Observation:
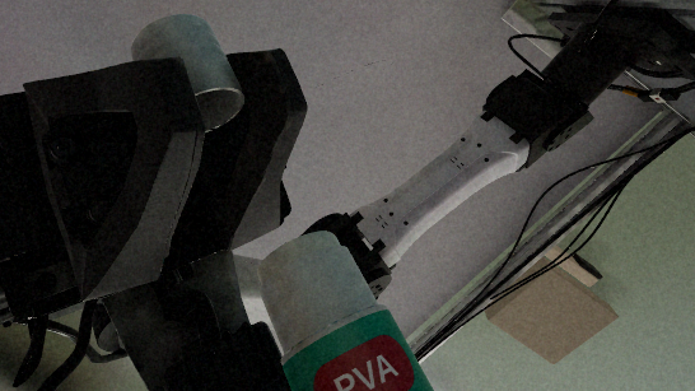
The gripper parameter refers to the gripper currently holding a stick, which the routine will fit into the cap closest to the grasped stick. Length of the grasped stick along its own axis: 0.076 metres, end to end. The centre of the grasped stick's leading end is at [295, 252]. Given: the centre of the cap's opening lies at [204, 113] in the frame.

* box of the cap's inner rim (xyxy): [165, 89, 241, 135]
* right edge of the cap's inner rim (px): [241, 97]
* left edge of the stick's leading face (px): [256, 272]
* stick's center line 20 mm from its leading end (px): [348, 362]
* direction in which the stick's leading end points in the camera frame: [-0.42, -0.76, 0.49]
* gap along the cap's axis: 37 mm
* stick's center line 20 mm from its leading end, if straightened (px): [347, 361]
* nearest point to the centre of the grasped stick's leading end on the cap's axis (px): [274, 267]
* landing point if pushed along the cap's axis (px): [217, 87]

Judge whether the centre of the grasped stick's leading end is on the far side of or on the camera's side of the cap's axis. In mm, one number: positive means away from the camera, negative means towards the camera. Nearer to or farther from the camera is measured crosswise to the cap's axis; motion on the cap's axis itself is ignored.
-8

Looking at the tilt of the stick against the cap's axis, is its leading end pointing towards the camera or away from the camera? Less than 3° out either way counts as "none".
away
